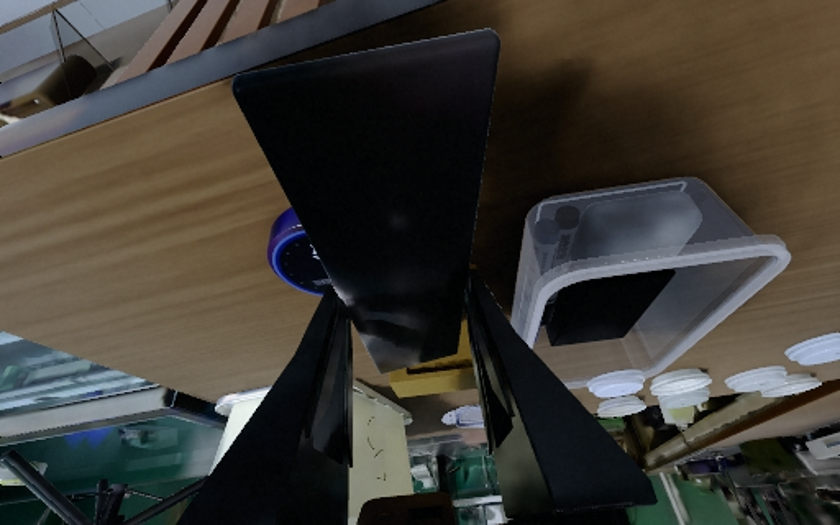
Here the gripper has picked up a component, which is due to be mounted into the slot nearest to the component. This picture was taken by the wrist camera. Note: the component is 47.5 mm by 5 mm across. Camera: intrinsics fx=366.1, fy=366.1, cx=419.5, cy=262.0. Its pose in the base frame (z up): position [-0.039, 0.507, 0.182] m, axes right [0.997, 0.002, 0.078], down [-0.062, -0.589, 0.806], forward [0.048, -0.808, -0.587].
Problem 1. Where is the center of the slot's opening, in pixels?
[443, 366]
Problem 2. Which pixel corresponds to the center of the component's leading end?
[418, 360]
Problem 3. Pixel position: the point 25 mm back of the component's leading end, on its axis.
[416, 346]
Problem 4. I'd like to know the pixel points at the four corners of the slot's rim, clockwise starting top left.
[405, 366], [479, 357], [481, 366], [406, 375]
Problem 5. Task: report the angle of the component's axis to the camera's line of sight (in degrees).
17
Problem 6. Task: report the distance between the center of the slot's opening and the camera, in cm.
24.7 cm
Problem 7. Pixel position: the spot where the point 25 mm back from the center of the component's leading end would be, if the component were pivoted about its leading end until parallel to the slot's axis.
[411, 344]
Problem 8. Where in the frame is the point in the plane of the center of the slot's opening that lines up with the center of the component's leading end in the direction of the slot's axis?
[424, 375]
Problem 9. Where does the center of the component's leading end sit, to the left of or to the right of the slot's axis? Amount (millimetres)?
13.5 mm left
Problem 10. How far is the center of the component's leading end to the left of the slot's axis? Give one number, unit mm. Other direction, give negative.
13.5
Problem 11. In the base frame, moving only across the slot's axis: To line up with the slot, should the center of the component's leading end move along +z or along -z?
-z
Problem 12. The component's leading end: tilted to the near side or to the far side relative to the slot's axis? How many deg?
5° to the far side
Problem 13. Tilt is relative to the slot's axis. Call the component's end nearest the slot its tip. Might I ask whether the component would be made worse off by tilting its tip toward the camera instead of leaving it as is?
No
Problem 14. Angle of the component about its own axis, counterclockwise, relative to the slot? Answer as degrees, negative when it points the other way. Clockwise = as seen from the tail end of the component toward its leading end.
10
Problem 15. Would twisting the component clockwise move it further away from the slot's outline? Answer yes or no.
No
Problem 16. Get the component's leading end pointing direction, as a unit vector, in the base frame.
[0.05, -1.00, -0.08]
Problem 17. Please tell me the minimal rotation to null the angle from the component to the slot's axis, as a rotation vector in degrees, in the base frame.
[-4, -1, 5]
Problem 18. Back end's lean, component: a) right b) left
a
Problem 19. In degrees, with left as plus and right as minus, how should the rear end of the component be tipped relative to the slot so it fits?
+4°
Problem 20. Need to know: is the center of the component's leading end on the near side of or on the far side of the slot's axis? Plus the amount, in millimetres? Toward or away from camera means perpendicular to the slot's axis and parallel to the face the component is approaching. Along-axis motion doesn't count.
1.6 mm to the near side
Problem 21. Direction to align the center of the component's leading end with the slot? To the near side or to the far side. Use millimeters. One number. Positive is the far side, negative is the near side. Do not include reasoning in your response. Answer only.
1.6
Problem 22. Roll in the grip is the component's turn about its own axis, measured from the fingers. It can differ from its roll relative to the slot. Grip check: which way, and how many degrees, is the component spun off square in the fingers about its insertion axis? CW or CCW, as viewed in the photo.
CCW 10°
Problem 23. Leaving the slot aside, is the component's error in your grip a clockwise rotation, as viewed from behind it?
No
